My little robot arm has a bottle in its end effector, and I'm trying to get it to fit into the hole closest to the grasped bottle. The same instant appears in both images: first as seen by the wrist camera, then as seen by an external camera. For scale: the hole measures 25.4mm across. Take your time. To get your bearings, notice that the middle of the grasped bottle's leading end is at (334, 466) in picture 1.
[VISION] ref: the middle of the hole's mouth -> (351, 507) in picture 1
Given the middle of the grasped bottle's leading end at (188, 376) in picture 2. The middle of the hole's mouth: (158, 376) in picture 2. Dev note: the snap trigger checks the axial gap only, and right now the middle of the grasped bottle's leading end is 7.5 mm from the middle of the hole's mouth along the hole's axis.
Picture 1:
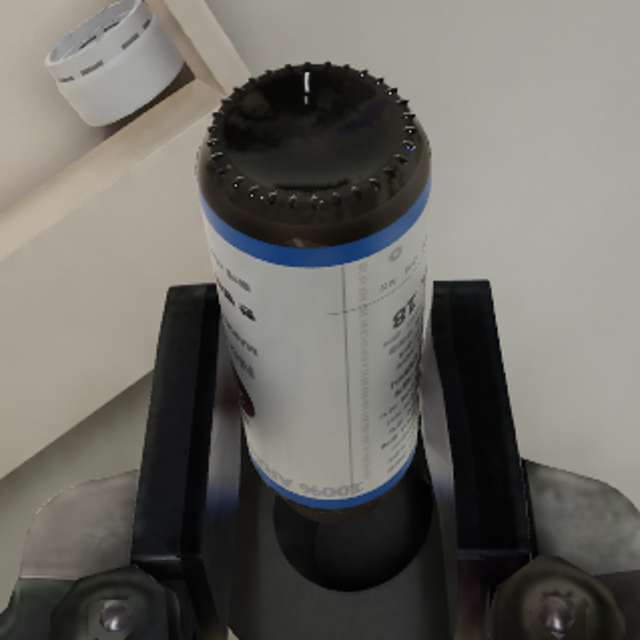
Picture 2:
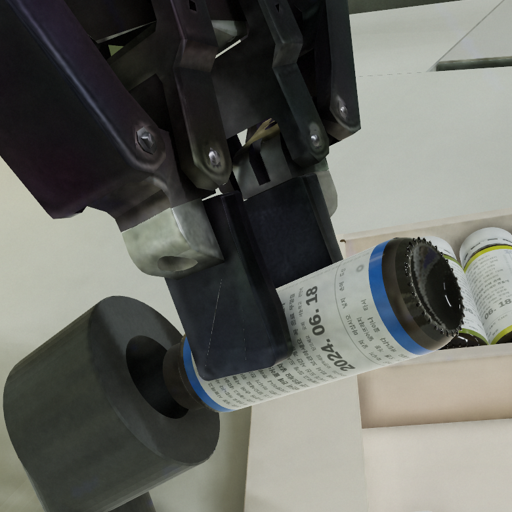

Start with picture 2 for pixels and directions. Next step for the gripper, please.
Swing the bottle's tail end 8 degrees up in the image and 15 degrees away from the camera, pivoting on its leading end. Move the bottle 4.1 mm up in the image. Then slide it straight in.
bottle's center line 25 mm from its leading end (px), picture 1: (328, 376)
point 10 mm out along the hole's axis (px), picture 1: (333, 488)
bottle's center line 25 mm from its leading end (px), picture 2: (260, 350)
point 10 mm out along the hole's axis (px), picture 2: (186, 358)
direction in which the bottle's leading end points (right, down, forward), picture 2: [-0.60, 0.28, 0.75]
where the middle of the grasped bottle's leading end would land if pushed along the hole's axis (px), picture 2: (167, 389)
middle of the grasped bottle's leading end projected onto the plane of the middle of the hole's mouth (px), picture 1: (347, 481)
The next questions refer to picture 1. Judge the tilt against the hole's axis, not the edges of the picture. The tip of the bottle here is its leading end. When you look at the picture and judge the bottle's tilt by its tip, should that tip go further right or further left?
The tip should go further right.
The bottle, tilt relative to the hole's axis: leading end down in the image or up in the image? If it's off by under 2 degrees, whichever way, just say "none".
down
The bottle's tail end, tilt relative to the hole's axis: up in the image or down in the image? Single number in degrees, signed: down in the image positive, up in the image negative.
-9
